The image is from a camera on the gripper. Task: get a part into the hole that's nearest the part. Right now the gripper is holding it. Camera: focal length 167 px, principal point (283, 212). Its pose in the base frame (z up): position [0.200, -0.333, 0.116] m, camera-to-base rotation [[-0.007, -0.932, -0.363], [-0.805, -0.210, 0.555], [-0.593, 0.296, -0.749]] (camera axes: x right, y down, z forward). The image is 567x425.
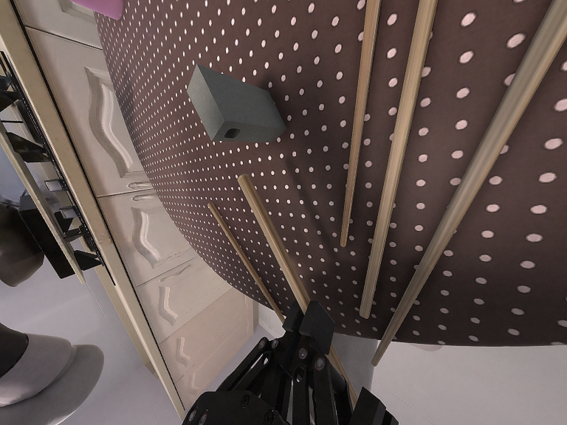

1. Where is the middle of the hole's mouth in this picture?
(232, 133)
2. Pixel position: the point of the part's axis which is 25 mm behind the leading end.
(260, 212)
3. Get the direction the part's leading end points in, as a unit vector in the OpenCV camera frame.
[-0.44, -0.90, 0.00]
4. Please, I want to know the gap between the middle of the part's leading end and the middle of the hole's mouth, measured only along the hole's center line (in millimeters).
21.8
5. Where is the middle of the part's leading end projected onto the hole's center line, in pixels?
(249, 168)
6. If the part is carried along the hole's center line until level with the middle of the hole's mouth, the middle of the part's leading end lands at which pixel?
(226, 143)
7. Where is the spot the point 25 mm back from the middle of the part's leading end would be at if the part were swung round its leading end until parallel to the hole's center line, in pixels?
(260, 212)
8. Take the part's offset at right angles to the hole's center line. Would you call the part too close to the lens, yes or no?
No
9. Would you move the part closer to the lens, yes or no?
Yes
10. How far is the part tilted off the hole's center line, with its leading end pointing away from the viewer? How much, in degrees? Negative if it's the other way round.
0
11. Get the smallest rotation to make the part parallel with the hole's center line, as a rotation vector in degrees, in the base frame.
[0, 0, 0]
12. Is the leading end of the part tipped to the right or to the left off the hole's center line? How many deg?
0°
